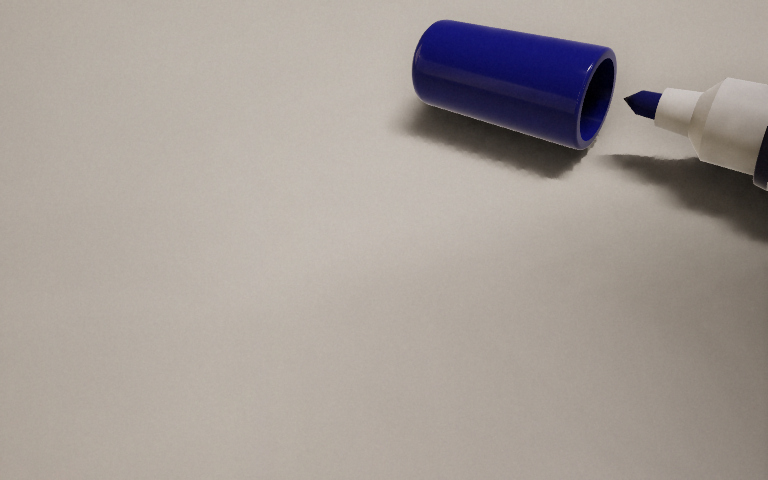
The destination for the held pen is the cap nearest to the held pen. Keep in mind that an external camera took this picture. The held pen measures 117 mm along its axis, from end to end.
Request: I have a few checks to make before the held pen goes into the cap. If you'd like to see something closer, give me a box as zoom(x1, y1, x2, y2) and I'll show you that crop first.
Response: zoom(468, 0, 768, 300)
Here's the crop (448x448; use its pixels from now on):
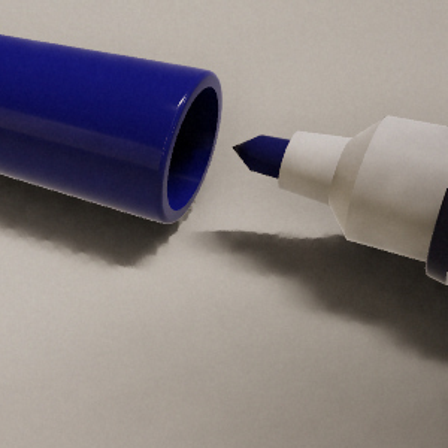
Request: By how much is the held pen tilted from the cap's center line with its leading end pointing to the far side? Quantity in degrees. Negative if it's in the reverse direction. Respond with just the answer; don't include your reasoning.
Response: 0
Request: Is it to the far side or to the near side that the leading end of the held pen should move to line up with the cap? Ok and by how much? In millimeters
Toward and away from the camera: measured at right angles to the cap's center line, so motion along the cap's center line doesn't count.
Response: 1.0 mm to the far side
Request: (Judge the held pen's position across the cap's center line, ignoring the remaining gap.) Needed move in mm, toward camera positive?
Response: -1.0 mm
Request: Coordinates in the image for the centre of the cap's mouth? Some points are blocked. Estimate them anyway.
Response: [193, 149]
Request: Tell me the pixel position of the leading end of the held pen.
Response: [231, 147]
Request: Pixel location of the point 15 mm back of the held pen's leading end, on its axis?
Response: [359, 176]
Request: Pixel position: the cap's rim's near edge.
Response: [174, 145]
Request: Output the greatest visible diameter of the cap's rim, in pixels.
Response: 129
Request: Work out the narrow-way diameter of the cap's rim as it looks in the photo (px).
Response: 37
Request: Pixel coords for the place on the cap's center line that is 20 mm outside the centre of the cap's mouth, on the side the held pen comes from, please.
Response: [358, 189]
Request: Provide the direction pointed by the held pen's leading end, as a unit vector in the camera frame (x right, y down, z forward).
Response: [-0.82, -0.31, 0.48]
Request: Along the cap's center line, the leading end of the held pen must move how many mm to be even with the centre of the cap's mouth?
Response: 4.8 mm
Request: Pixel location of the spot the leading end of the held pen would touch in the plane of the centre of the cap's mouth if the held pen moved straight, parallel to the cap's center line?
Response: [193, 138]
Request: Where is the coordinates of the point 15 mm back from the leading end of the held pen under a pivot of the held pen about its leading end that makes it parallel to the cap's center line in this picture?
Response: [359, 176]
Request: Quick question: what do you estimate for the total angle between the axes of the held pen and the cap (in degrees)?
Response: 0
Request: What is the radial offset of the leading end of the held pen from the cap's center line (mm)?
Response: 1.7
